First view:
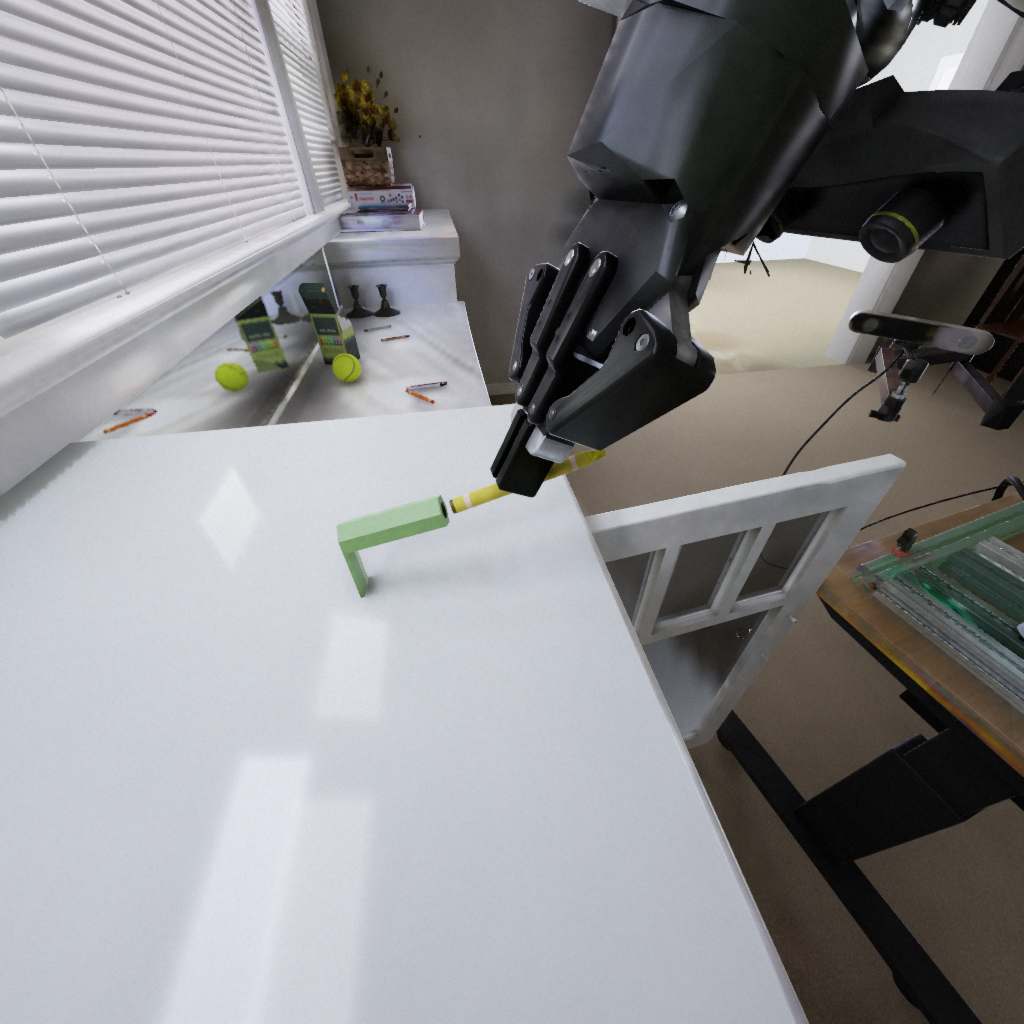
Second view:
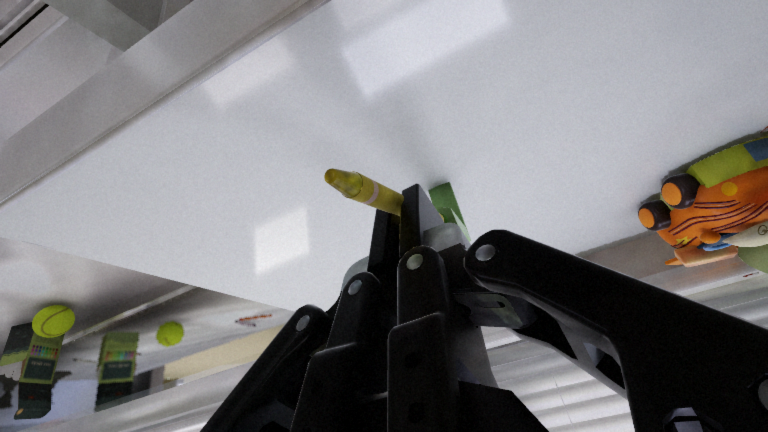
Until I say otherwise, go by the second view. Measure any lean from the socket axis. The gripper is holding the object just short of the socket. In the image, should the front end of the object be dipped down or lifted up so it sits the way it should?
down
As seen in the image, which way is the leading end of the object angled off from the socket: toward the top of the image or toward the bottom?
top
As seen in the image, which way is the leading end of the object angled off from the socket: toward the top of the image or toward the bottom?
top
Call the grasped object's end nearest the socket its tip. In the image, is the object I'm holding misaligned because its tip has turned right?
Yes
